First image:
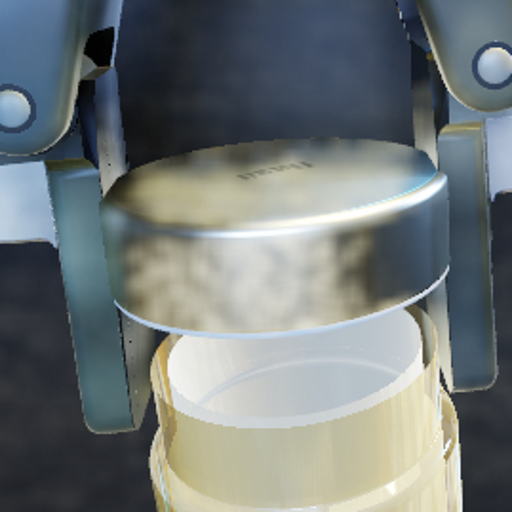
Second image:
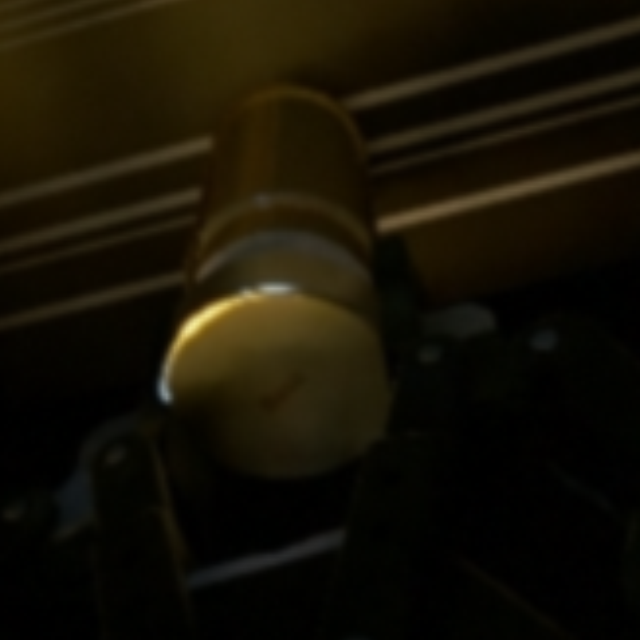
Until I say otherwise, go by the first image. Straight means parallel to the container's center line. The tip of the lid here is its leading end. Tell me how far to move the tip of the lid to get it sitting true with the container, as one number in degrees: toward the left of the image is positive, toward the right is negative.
-2°

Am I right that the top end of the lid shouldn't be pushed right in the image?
Yes

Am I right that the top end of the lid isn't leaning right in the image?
No

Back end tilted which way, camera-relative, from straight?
Away from the camera.

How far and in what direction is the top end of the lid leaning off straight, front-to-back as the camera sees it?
3° away from the camera
